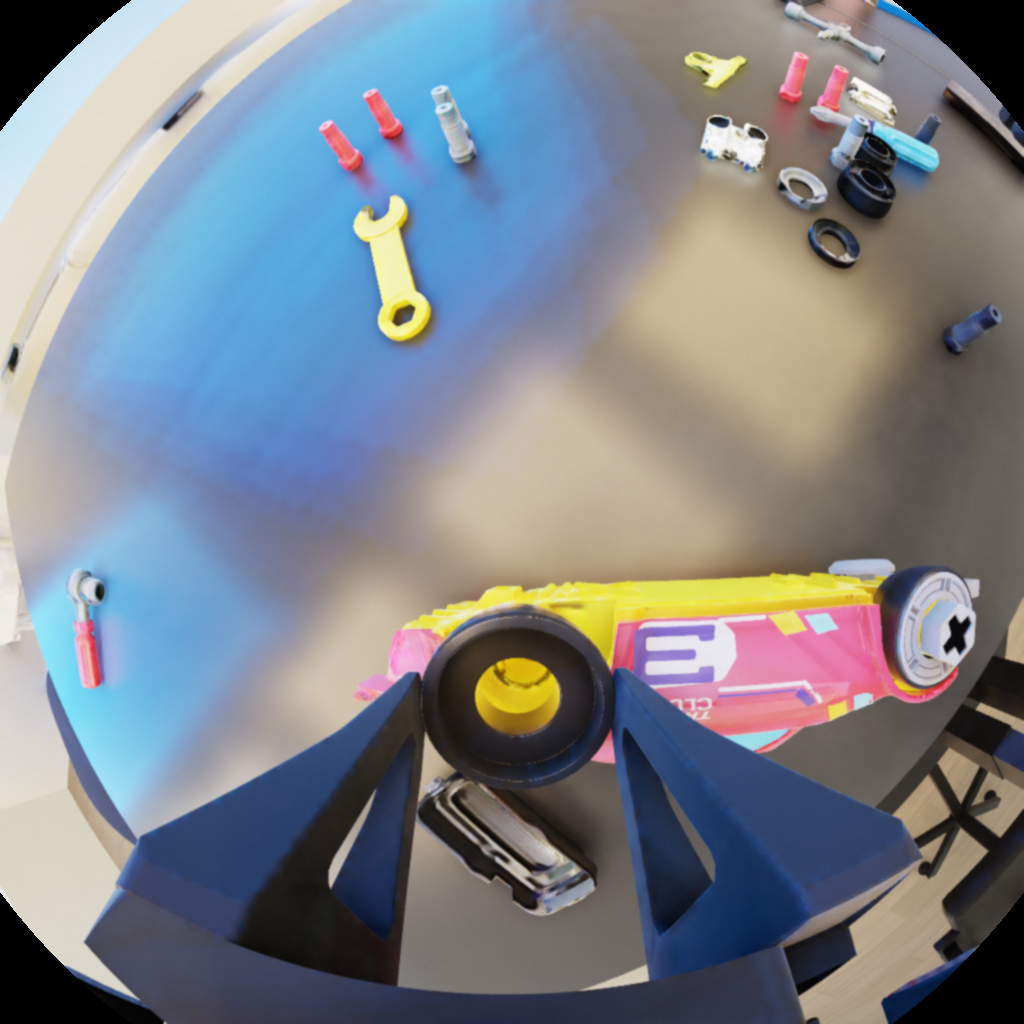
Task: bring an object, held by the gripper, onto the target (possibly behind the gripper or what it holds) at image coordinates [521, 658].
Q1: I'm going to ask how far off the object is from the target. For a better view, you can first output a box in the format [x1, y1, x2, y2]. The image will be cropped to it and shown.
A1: [360, 560, 620, 820]
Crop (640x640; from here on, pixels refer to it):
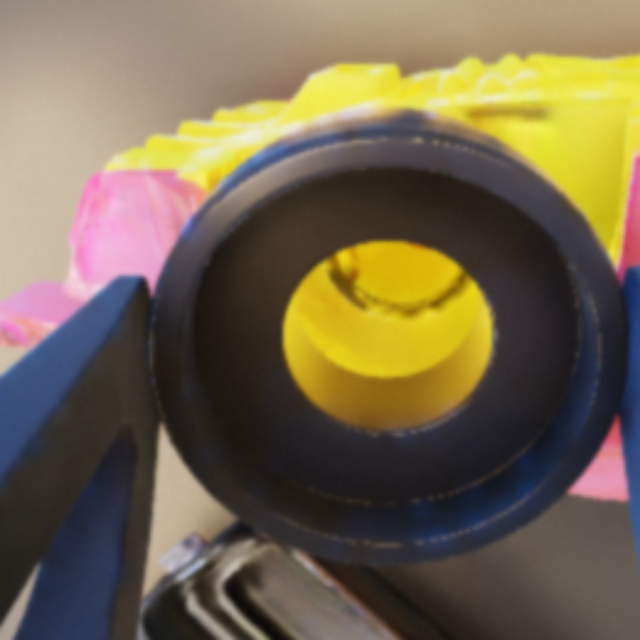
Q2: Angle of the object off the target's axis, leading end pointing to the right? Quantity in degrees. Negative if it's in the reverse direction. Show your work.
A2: Leading end at (387, 292)
20 mm back along its center line: (388, 357)
If it were straight, that would be at (348, 351)
The difference has a component of 39.1 px to the right
At about 10.12 px/mm, that's 39.1 / 10.12 = 3.9 mm
Its rear end leans asin(3.9 / 20) = 11° that way, so its leading end points to the left
Answer: -11
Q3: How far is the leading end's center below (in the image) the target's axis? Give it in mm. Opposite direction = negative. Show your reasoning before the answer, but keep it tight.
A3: Leading end at (387, 292), target at (397, 243)
Gap along the axis ≈ 4.8 mm
Pushed straight on, it lands at (394, 280)
Its miss has a component of 37.8 px toward the bottom of the picture
Scale that way ≈ 7.96 px/mm
Offset = 37.8 / 7.96 = 4.7 mm
Answer: 4.7
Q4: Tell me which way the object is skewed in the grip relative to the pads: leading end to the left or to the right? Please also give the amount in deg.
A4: 0°
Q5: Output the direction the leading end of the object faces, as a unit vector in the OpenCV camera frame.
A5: [0.01, 0.05, 1.00]
